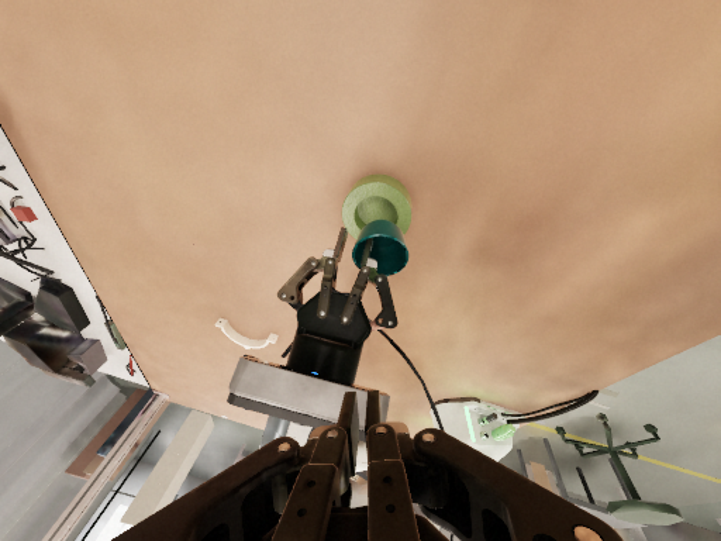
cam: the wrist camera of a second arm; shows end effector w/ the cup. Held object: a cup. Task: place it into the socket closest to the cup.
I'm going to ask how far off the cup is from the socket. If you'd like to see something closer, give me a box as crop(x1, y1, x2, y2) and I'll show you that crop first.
crop(330, 160, 480, 310)
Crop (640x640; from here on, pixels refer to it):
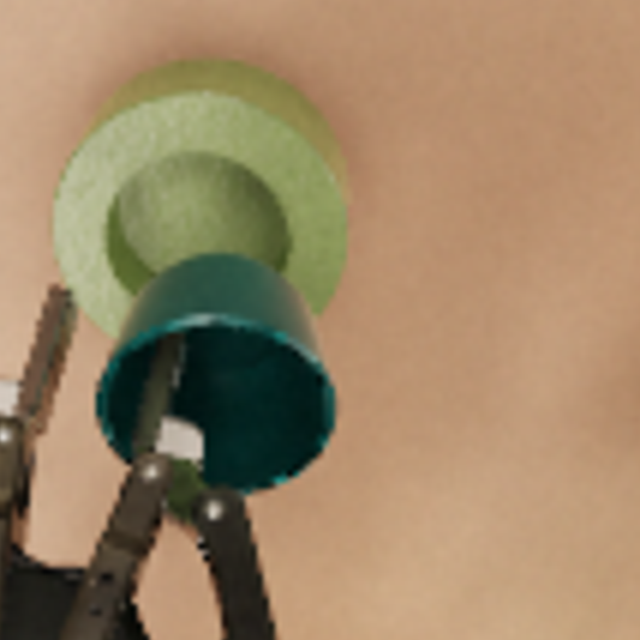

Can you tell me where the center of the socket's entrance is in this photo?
(196, 243)

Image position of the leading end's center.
(220, 313)

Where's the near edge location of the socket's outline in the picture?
(216, 154)

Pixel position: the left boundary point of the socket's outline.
(104, 221)

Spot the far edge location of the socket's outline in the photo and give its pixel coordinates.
(178, 322)

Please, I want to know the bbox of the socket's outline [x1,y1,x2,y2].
[104, 152, 290, 325]

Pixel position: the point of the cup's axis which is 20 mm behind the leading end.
(218, 356)

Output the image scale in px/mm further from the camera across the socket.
2.9

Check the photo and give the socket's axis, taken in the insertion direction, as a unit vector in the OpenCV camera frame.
[0.17, -0.62, 0.77]

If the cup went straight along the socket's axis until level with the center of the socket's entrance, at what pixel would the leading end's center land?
(231, 259)

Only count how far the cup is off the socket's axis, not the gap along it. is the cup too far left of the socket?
no

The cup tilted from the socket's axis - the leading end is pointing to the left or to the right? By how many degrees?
5° left

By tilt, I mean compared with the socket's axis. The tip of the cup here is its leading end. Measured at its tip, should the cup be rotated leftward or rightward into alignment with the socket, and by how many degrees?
Rightward, 5°
